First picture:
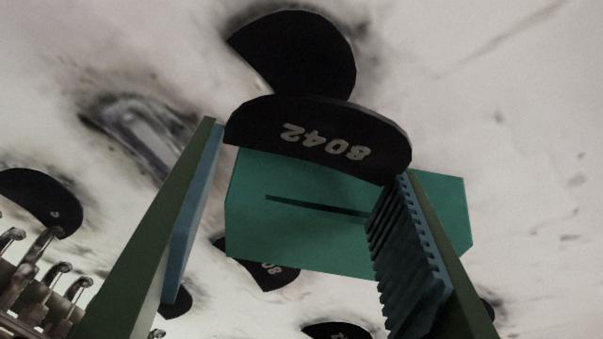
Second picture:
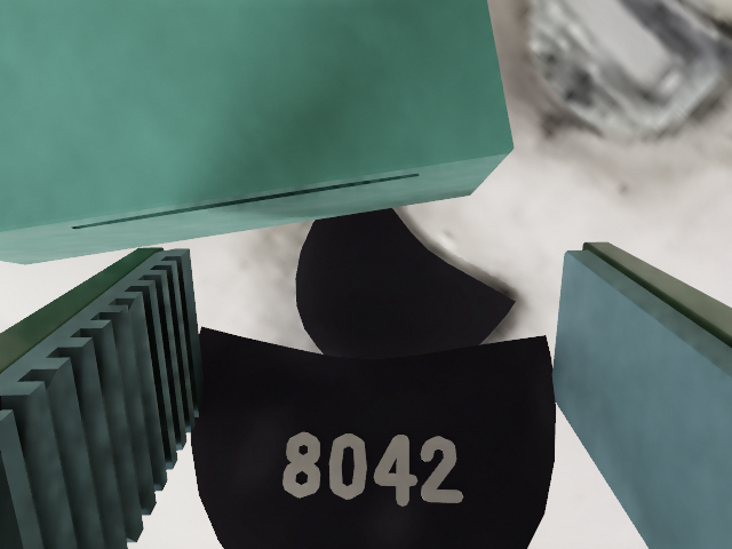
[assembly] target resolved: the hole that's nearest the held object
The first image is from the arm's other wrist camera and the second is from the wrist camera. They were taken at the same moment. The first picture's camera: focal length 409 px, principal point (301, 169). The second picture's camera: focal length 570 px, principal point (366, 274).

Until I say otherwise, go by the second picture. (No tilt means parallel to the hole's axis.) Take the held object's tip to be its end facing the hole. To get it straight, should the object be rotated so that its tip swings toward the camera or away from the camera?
Toward the camera
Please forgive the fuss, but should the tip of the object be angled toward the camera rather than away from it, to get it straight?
Yes
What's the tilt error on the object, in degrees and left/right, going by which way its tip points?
12° right
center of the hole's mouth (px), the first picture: (339, 210)
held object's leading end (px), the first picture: (304, 165)
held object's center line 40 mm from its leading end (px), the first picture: (357, 108)
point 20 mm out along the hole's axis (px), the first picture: (352, 179)
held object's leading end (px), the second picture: (373, 329)
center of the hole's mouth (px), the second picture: (246, 200)
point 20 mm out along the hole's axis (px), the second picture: (265, 329)
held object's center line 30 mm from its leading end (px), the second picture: (366, 545)
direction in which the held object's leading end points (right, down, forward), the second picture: [0.04, -0.94, 0.33]
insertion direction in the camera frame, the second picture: [-0.16, -0.98, 0.07]
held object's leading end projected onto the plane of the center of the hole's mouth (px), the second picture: (350, 184)
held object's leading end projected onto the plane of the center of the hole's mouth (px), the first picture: (295, 202)
